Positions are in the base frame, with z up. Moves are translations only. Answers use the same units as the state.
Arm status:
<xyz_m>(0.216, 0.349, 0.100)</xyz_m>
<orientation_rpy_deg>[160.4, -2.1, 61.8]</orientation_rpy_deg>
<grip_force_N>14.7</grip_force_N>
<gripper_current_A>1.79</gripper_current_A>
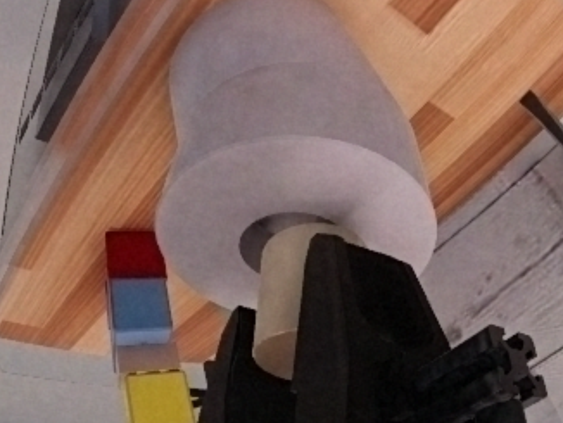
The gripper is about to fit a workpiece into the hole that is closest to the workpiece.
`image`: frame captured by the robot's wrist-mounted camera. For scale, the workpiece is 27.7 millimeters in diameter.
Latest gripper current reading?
1.79 A
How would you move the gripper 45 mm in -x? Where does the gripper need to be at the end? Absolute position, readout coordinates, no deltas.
(0.171, 0.349, 0.100)
